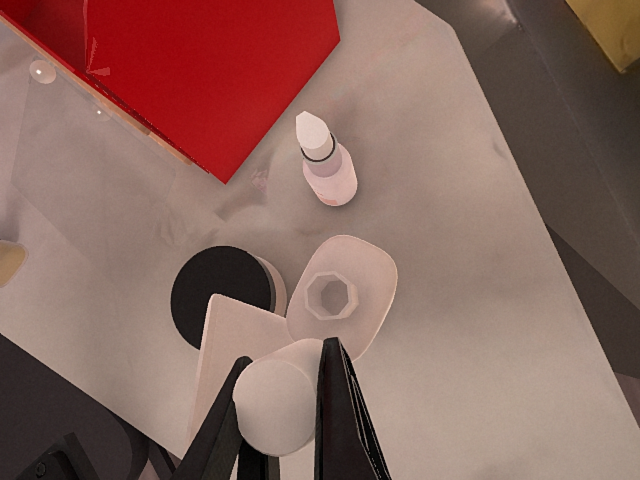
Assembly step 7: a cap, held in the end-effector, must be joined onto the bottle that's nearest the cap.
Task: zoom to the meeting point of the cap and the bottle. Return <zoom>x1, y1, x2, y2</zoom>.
<zoom>150, 140, 490, 480</zoom>
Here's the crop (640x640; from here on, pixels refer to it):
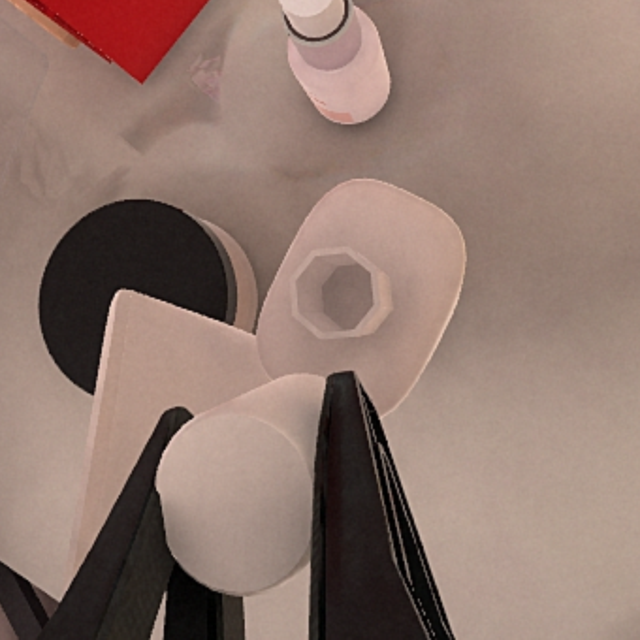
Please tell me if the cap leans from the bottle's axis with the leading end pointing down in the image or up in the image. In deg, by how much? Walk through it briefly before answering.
Leading end at [303, 445]
30 mm back along its center line: [248, 489]
If it were straight, that would be at [261, 481]
The difference has a component of 9.2 px down in the image
At about 7.34 px/mm, that's 9.2 / 7.34 = 1.3 mm
Its back end leans asin(1.3 / 30) = 2° that way, so its leading end points up in the image
So: up, 2°
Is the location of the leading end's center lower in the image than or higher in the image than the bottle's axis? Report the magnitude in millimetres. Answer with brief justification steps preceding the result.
Leading end at [303, 445], bottle at [334, 292]
Gap along the axis ≈ 20.3 mm
Pushed straight on, it lands at [323, 429]
Its miss has a component of 136.9 px down in the image
Scale that way ≈ 4.8 px/mm
Offset = 136.9 / 4.8 = 28.5 mm
So: lower, 28.5 mm
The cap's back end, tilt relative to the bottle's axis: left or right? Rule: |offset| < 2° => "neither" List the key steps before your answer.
Leading end at [303, 445]
30 mm back along its center line: [248, 489]
If it were straight, that would be at [261, 481]
The difference has a component of 13.1 px left
At about 6.74 px/mm, that's 13.1 / 6.74 = 1.9 mm
Its back end leans asin(1.9 / 30) = 4° that way, so its leading end points right
So: left
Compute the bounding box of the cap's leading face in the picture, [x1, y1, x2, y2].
[237, 373, 373, 520]
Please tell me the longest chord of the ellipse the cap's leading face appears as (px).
148 px
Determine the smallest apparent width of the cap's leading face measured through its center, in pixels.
135 px
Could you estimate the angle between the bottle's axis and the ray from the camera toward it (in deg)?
9°
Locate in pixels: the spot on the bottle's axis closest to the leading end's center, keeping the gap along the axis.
[317, 289]
